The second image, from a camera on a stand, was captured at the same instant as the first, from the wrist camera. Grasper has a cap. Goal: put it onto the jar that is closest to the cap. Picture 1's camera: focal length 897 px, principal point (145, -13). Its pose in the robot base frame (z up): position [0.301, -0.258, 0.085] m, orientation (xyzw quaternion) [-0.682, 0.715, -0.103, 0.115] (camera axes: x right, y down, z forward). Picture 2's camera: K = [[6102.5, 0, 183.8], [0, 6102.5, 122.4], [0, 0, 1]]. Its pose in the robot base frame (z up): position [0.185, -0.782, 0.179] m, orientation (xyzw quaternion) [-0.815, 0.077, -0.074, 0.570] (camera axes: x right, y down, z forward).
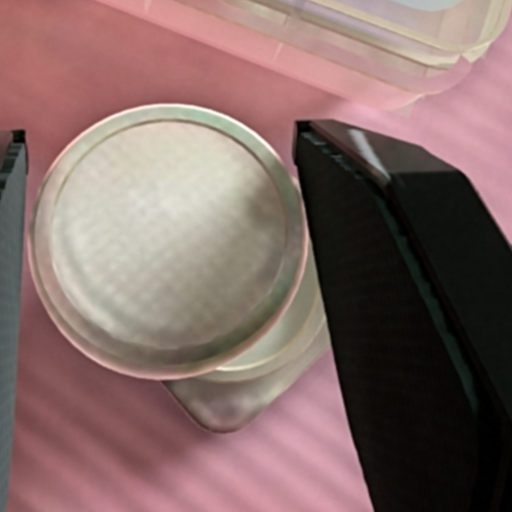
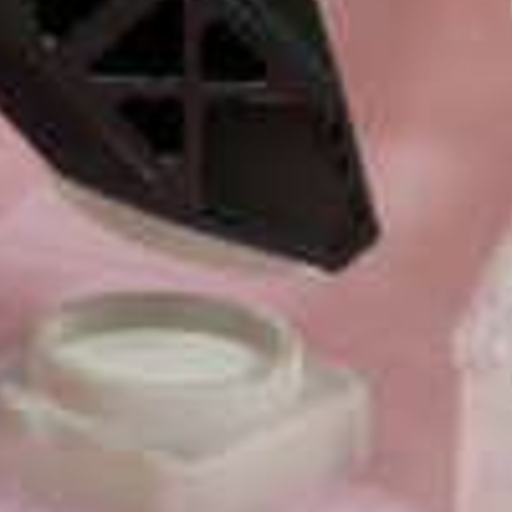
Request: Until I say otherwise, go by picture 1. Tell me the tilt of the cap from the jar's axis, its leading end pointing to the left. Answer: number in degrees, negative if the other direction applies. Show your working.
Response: Leading end at (166, 242)
10 mm back along its center line: (172, 217)
If it were straight, that would be at (166, 239)
The difference has a component of 5.9 px to the right
At about 9.39 px/mm, that's 5.9 / 9.39 = 0.6 mm
Its rear end leans asin(0.6 / 10) = 3° that way, so its leading end points to the left
Final answer: 3

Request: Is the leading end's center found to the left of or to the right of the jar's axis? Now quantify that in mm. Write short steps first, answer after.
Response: Leading end at (166, 242), jar at (229, 275)
Gap along the axis ≈ 10.4 mm
Pushed straight on, it lands at (166, 245)
Its miss has a component of 62.8 px to the left
Scale that way ≈ 7.88 px/mm
Offset = 62.8 / 7.88 = 8.0 mm
Final answer: Left, 8.0 mm

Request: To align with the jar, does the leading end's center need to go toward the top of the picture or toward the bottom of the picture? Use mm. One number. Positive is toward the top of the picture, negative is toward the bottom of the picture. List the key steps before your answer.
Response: Leading end at (166, 242), jar at (229, 275)
Gap along the axis ≈ 10.4 mm
Pushed straight on, it lands at (166, 245)
Its miss has a component of 30.0 px toward the top of the picture
Scale that way ≈ 8.23 px/mm
Offset = 30.0 / 8.23 = 3.6 mm
Final answer: -3.6

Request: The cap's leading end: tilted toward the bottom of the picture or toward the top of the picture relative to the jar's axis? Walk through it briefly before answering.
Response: Leading end at (166, 242)
10 mm back along its center line: (172, 217)
If it were straight, that would be at (166, 239)
The difference has a component of 21.4 px toward the top of the picture
At about 9.71 px/mm, that's 21.4 / 9.71 = 2.2 mm
Its rear end leans asin(2.2 / 10) = 13° that way, so its leading end points toward the bottom of the picture
Final answer: Down
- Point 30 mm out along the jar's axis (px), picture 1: (251, 275)
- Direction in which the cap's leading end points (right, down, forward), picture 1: [-0.04, 0.51, 0.86]
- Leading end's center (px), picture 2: (195, 202)
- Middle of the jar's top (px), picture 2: (167, 337)
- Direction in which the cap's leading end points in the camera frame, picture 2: [-0.26, 0.90, 0.35]
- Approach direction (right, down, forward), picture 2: [-0.03, 0.94, 0.34]
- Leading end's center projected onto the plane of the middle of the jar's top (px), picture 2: (192, 305)
